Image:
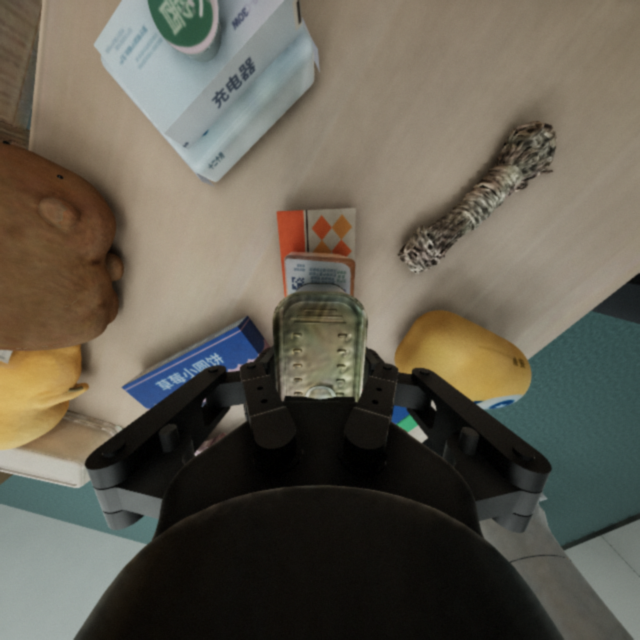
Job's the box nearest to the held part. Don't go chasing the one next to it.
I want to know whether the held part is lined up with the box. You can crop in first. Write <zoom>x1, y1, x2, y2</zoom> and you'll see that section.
<zoom>140, 100, 500, 460</zoom>
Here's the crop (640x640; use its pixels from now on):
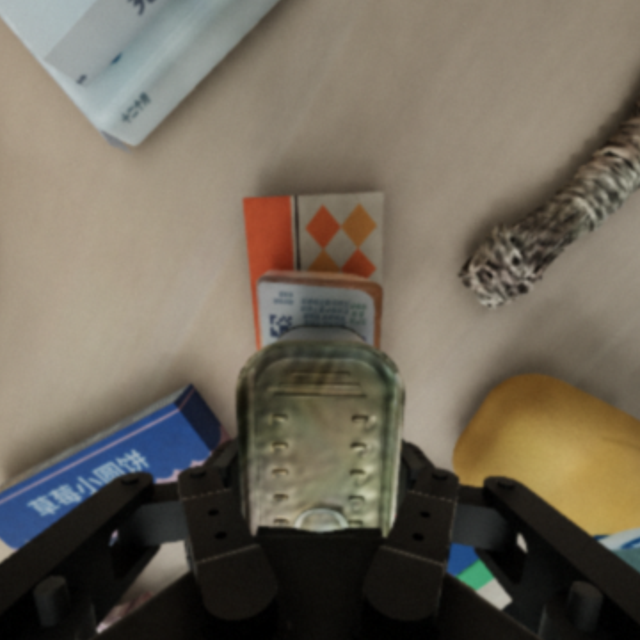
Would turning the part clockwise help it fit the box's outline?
No.
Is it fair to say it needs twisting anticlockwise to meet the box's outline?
Yes
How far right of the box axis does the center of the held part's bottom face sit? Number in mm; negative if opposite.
0.6
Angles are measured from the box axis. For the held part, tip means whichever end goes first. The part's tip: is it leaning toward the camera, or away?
away
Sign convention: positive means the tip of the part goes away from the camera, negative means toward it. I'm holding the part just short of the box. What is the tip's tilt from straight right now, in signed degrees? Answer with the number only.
7
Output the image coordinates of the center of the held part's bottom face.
(319, 409)
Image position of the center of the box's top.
(319, 374)
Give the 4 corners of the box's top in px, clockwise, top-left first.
(238, 197), (387, 191), (377, 500), (271, 502)
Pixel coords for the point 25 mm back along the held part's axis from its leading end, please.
(319, 425)
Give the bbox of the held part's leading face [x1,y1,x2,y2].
[273, 324, 367, 484]
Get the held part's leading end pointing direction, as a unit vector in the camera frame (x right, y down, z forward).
[0.00, -0.27, 0.96]
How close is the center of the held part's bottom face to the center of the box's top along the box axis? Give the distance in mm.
Hard to tell from this far: about 42 to 69 mm. A closer look would settle it.
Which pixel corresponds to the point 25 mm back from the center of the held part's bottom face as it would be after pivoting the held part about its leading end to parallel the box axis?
(319, 430)
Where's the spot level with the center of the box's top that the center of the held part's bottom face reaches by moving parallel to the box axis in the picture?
(320, 373)
